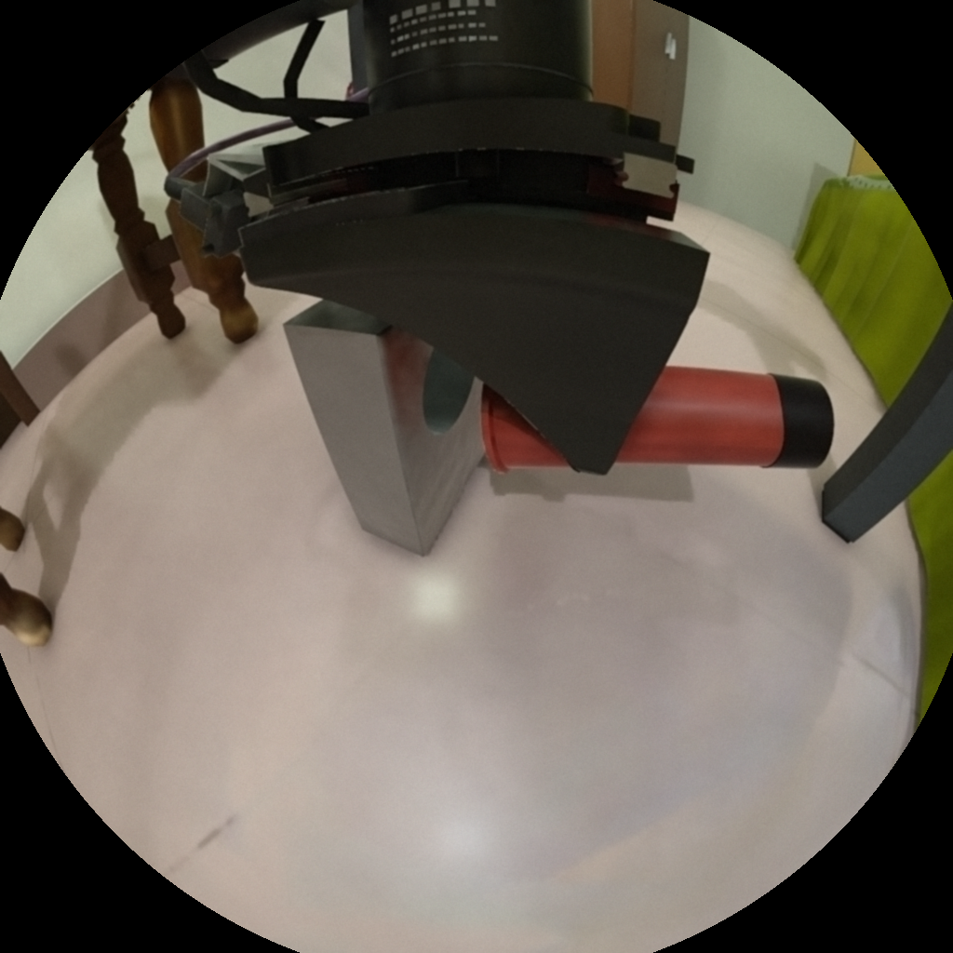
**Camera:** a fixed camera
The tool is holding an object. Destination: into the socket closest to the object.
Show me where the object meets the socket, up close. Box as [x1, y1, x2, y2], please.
[400, 130, 950, 680]
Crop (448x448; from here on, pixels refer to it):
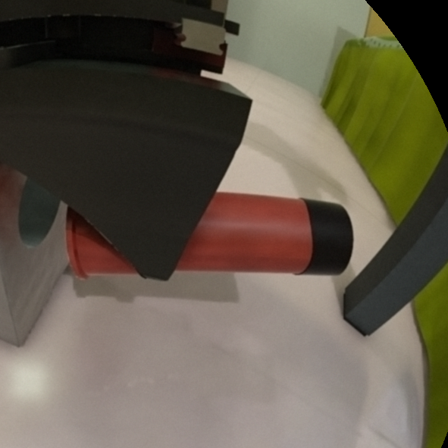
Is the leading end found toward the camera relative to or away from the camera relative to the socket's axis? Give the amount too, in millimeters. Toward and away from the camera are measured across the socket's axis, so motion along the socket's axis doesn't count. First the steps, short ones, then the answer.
Leading end at [81, 231], socket at [43, 200]
Gap along the axis ≈ 22.1 mm
Pushed straight in, it lands at [40, 220]
Its miss has a component of 1.6 px away from the camera
Scale that way ≈ 0.76 px/mm
Offset = 1.6 / 0.76 = 2.1 mm
=> Away, 2.1 mm
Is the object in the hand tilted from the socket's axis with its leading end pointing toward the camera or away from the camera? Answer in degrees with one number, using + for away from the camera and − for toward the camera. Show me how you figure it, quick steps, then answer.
If it were straight, the object would be seen about 76° from end-on
It's seen about 73° from end-on
Its rear end leans 76 - 73 = 3° toward the camera, so its leading end points away from the camera
=> 3
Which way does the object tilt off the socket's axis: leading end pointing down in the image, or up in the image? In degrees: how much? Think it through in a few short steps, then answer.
Leading end at [81, 231]
50 mm back along its center line: [186, 231]
If it were straight, that would be at [181, 262]
The difference has a component of 31.3 px up in the image
At about 2.18 px/mm, that's 31.3 / 2.18 = 14.4 mm
Its rear end leans asin(14.4 / 50) = 17° that way, so its leading end points down in the image
=> Down, 17 degrees
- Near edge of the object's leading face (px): [64, 229]
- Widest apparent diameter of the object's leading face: 96 px
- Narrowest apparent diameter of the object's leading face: 30 px
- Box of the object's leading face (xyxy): [64, 183, 93, 279]
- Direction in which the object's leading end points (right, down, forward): [-0.93, -0.03, 0.36]
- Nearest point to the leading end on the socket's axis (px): [85, 210]
